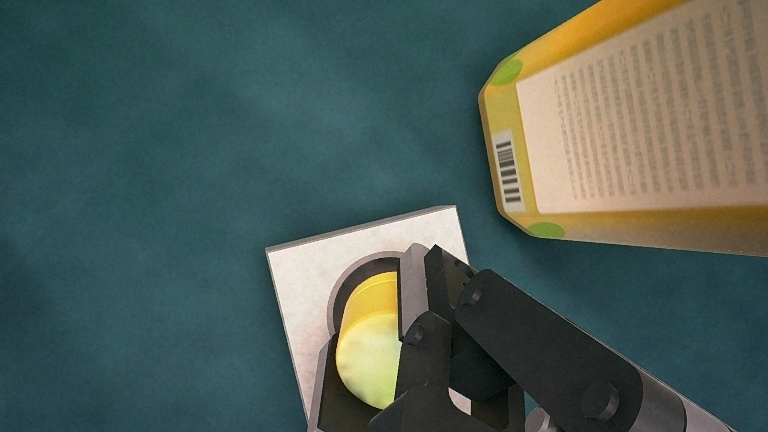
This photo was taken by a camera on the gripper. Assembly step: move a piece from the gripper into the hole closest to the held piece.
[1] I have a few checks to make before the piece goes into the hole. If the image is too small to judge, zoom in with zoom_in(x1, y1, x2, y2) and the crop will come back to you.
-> zoom_in(270, 210, 490, 430)
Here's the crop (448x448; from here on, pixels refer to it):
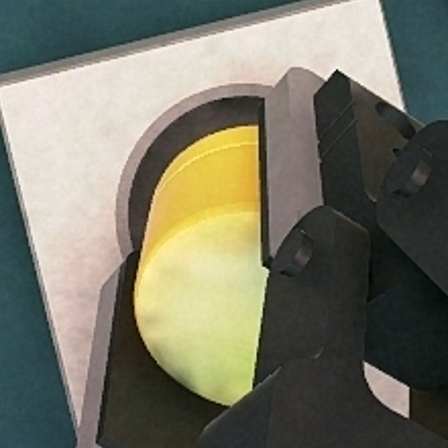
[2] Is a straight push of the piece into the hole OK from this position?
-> No. Swing the piece's tail end 15 degrees right and 24 degrees toward the top of the picture, pivoting on its leading end. Then slide it straight in.
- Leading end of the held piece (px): [264, 224]
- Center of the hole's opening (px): [243, 211]
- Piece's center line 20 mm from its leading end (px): [254, 312]
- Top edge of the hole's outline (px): [243, 95]
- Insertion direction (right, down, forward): [-0.18, -0.01, 0.98]
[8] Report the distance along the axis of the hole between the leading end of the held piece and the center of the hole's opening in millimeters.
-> Hard to tell from nearly end-on: roughly 2 to 24 mm. A side view would settle it.
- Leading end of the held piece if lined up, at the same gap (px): [265, 229]
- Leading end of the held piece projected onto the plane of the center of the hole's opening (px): [242, 207]
